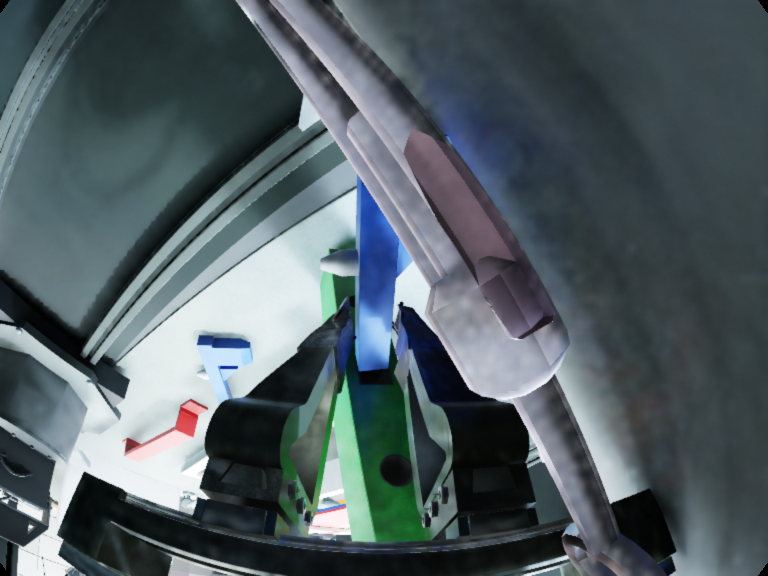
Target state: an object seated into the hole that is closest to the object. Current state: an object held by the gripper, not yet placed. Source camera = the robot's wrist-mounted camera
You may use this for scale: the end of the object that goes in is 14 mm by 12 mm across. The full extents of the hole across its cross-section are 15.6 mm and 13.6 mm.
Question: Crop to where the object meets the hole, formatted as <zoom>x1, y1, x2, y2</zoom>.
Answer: <zoom>290, 250, 430, 390</zoom>
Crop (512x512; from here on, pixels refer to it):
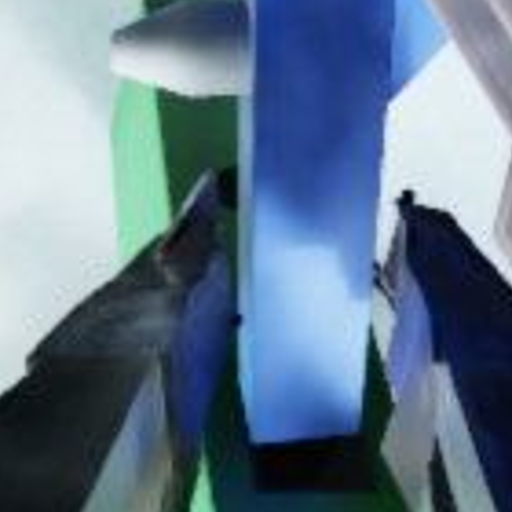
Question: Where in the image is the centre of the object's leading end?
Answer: (298, 406)
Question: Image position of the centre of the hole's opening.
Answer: (308, 447)
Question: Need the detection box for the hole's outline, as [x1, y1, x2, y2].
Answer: [244, 405, 373, 489]
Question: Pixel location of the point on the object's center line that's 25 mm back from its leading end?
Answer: (304, 259)
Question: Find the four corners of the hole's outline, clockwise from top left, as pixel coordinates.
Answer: (244, 405), (353, 409), (373, 489), (260, 488)
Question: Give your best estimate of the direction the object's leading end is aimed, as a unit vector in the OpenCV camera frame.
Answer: [-0.05, 0.84, 0.55]
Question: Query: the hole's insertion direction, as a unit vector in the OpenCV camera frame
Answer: [-0.30, 0.76, 0.58]
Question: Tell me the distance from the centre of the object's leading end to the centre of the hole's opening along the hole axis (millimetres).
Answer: 5
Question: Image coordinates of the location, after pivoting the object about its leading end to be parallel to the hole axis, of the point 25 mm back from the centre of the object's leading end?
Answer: (356, 276)
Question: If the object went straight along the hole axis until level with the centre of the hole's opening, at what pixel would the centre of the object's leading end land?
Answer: (288, 428)
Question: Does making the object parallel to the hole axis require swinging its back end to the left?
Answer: No
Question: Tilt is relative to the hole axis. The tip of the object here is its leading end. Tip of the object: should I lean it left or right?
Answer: Left.
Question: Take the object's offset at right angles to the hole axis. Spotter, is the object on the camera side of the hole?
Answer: No
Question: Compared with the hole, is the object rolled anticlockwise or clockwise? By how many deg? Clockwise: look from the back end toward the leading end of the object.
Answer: 2° clockwise
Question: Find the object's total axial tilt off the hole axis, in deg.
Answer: 15
